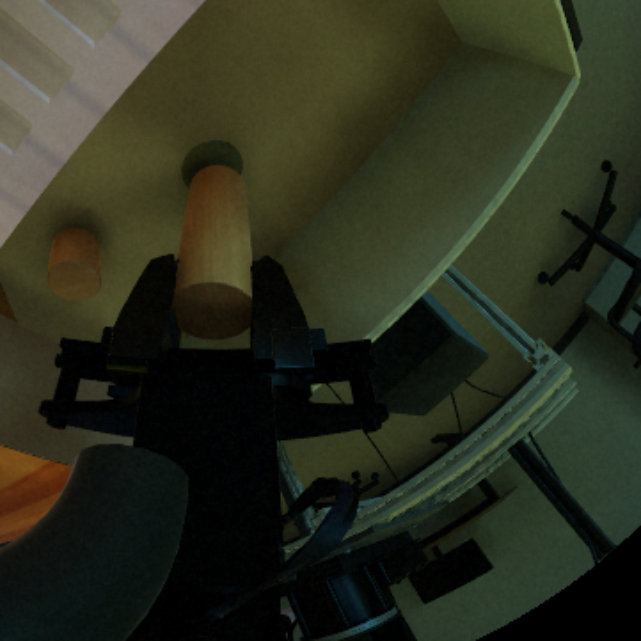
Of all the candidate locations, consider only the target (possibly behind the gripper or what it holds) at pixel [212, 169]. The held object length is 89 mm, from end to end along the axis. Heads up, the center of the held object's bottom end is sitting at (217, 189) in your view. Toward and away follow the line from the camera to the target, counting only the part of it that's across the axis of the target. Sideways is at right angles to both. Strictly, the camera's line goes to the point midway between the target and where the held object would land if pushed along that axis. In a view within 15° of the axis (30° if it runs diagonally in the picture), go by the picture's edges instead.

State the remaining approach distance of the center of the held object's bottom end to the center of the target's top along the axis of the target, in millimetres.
11 mm

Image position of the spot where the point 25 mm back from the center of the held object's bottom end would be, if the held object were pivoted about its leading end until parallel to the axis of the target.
(230, 215)

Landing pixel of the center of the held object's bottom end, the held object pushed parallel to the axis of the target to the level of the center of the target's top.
(212, 180)

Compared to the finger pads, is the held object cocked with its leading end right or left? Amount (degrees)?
0 deg

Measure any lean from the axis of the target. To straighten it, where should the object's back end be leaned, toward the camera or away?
It should be leaned away from the camera.

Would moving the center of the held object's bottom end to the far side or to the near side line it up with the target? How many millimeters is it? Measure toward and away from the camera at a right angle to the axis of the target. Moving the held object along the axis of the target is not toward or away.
6 mm to the near side

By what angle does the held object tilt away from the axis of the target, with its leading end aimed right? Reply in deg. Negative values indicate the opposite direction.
13

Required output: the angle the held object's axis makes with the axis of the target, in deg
15
